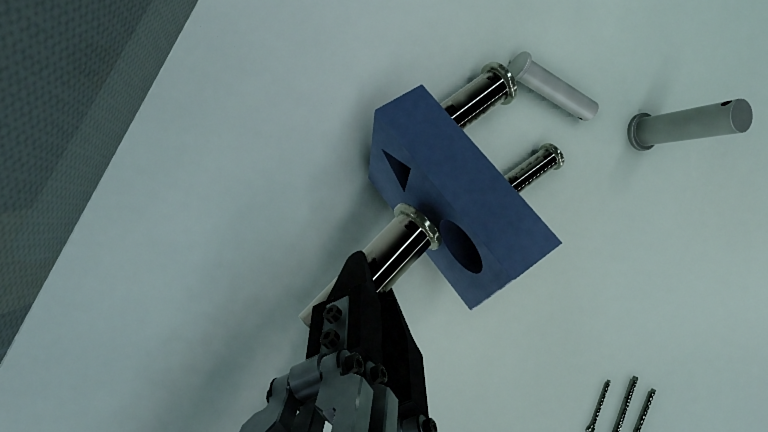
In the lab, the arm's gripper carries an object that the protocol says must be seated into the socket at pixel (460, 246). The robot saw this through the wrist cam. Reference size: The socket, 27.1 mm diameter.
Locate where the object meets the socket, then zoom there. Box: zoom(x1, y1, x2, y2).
zoom(320, 120, 530, 330)
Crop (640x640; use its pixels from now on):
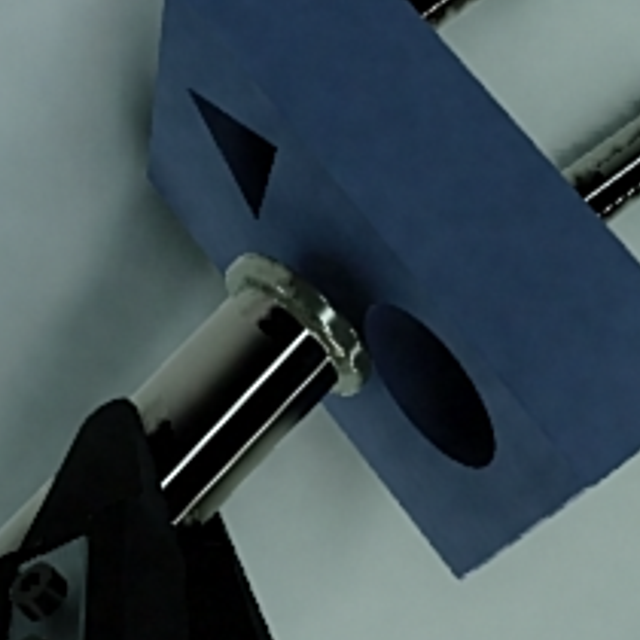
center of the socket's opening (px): (426, 386)
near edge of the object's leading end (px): (329, 295)
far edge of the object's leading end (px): (287, 331)
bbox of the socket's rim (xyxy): [363, 302, 494, 468]
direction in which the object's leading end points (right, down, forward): [0.68, -0.68, 0.26]
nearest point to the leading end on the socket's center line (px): (396, 407)
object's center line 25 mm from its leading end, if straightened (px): (166, 408)
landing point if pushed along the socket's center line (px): (337, 295)
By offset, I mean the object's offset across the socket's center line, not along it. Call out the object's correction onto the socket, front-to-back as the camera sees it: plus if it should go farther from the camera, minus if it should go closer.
-8 mm
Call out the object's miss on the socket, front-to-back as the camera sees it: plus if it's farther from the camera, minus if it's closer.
+8 mm
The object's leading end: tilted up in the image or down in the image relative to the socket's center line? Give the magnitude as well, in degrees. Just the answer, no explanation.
up, 11.9°
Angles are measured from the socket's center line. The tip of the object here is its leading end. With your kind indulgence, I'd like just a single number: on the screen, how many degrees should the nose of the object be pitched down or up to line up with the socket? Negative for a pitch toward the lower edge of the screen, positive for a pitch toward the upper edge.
-11.9°
